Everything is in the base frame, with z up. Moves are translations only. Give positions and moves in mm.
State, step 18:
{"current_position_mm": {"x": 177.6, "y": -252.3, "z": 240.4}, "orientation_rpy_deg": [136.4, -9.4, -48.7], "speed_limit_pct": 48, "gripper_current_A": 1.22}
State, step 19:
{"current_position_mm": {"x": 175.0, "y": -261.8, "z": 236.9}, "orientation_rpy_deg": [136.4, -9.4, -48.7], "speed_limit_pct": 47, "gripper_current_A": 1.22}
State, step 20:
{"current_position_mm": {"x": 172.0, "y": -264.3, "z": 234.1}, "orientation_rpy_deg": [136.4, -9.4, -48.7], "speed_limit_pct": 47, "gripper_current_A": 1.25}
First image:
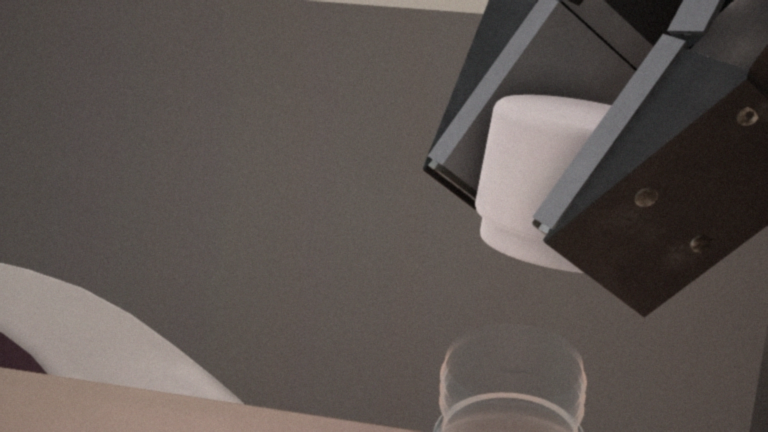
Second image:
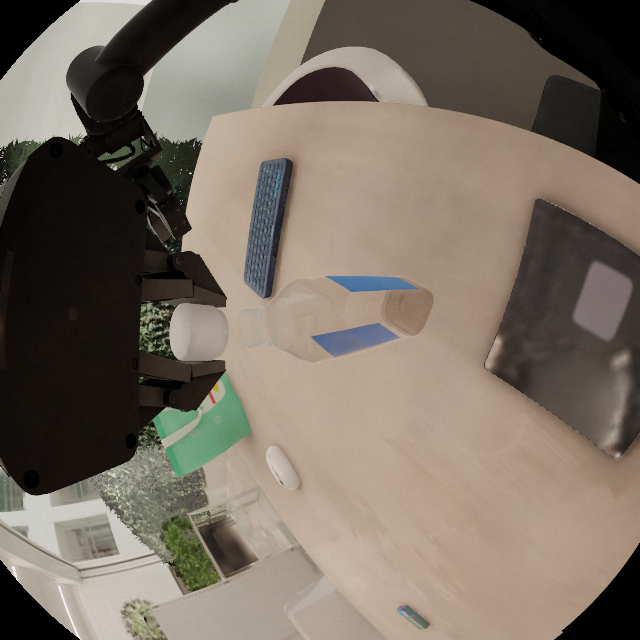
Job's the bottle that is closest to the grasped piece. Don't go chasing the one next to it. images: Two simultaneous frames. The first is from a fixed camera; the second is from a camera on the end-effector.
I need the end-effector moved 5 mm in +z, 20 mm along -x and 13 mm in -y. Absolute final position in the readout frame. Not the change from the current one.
{"x": 152.0, "y": -277.3, "z": 239.1}
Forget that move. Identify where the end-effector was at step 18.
{"x": 177.6, "y": -252.3, "z": 240.4}
